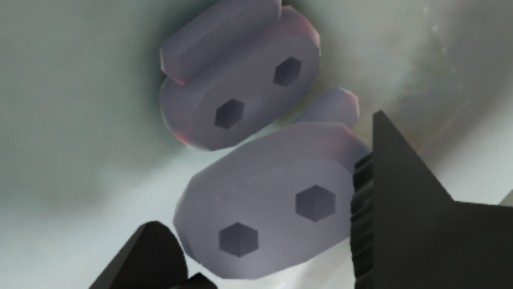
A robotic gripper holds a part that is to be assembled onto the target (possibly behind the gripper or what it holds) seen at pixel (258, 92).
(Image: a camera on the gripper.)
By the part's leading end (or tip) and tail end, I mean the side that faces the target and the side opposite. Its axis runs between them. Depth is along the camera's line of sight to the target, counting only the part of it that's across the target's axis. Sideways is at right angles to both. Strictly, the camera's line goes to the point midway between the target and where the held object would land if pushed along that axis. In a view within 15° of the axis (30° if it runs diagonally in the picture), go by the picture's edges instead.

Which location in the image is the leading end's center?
(277, 182)
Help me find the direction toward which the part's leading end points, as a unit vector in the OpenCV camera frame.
[-0.06, -0.50, 0.87]
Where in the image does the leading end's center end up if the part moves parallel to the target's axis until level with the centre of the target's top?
(211, 114)
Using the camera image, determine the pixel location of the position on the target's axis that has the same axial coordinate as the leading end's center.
(326, 156)
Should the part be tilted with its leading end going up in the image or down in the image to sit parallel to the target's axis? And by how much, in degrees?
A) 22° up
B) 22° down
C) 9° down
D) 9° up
B
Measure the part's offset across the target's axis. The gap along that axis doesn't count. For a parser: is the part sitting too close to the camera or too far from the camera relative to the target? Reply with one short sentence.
It is too close to the camera.
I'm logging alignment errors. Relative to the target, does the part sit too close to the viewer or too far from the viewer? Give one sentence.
It sits too close to the viewer.
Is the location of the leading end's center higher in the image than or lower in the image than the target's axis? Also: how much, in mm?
5.8 mm lower
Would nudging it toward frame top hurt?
No
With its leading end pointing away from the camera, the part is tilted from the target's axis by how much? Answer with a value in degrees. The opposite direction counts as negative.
29
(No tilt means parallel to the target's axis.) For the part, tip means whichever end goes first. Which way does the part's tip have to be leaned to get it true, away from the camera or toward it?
Toward
